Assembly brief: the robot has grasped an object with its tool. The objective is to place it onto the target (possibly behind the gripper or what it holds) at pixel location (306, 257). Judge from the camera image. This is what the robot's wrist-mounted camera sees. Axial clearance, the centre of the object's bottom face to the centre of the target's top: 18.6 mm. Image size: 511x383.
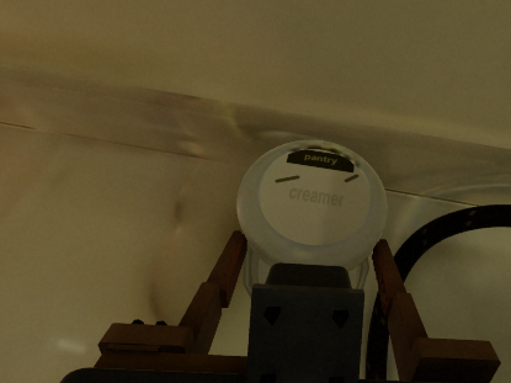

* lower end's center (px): [313, 205]
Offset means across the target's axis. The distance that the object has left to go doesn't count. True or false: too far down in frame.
False
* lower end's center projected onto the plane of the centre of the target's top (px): [312, 214]
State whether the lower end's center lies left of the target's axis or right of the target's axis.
right
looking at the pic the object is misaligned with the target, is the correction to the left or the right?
to the left
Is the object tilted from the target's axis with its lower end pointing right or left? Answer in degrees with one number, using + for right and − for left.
-1
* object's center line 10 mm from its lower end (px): [314, 197]
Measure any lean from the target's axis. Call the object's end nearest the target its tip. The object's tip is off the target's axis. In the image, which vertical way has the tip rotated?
Down
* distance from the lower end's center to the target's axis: 28.2 mm
